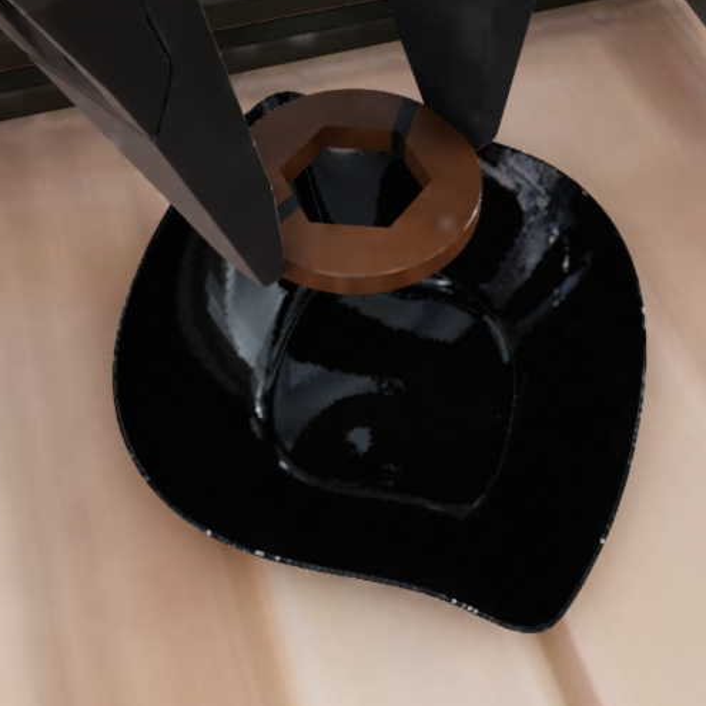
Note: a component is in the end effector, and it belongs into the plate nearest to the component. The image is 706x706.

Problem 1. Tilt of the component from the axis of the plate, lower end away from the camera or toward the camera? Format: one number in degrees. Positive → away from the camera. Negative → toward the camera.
0
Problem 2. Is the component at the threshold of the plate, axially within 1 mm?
No
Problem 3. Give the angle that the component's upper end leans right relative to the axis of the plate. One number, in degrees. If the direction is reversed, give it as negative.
0
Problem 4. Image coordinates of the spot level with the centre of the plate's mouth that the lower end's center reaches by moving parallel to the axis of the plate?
(361, 285)
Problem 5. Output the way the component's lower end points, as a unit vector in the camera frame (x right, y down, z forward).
[-0.08, 0.54, 0.84]
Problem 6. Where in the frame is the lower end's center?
(356, 197)
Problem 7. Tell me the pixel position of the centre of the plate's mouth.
(389, 316)
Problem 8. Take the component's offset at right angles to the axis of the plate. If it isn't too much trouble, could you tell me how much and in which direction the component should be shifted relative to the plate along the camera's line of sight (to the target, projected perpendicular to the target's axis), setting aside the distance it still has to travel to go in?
6.5 mm toward the camera
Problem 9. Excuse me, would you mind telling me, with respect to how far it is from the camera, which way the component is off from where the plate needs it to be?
Too far from the camera
